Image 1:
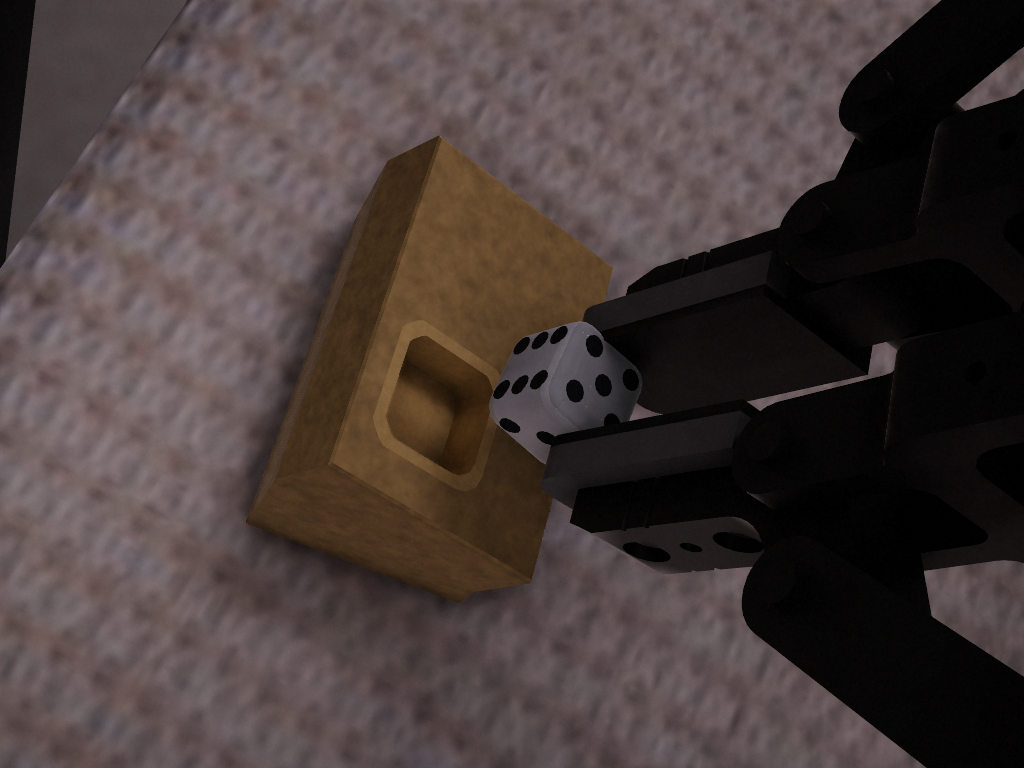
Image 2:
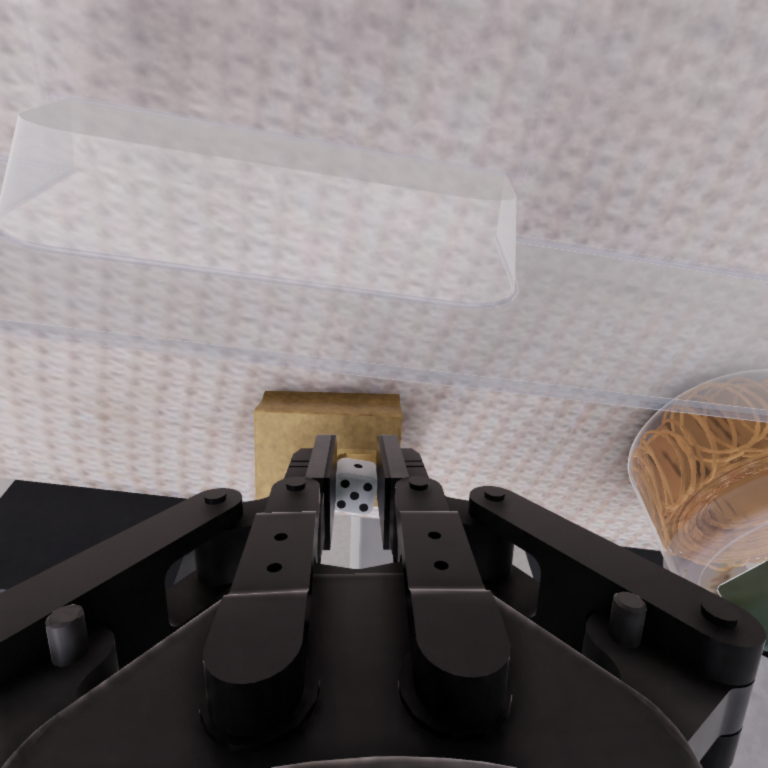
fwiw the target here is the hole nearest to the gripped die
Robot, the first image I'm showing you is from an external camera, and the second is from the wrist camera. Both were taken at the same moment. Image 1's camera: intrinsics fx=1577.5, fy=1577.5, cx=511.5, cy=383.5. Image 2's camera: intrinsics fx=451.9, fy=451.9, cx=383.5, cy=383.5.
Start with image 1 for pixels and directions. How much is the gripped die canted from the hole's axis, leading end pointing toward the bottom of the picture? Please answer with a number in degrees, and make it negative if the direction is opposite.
-1
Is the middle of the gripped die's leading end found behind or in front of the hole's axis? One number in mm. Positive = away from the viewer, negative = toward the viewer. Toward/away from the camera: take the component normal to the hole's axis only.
4.5
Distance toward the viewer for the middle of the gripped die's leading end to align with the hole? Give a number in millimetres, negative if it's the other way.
4.5
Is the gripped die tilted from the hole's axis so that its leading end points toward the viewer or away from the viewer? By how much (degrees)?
Away, 1 deg
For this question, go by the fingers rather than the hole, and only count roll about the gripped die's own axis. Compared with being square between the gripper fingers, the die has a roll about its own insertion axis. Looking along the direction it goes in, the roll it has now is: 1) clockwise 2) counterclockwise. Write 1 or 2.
1
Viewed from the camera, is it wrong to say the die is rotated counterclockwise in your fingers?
Yes
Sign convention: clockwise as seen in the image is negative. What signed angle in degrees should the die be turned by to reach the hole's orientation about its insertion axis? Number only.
8
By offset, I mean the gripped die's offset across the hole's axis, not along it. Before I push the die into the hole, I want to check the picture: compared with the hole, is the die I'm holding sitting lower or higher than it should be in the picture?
lower
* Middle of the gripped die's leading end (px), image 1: [530, 403]
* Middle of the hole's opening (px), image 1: [441, 405]
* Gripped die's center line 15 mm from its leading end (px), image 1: [602, 385]
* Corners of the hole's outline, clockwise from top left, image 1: [414, 327], [498, 383], [469, 484], [381, 430]
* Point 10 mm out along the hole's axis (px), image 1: [485, 393]
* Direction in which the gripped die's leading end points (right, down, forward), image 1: [-0.65, 0.17, 0.74]
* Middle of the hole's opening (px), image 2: [356, 473]
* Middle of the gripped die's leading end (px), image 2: [354, 476]
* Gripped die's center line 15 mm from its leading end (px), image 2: [354, 495]
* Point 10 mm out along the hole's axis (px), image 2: [355, 485]
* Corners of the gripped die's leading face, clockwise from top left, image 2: [338, 455], [377, 461], [370, 496], [332, 490]
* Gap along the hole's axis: 13.7 mm
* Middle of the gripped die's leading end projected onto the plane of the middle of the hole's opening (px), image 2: [355, 461]
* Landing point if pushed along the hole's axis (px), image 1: [469, 420]
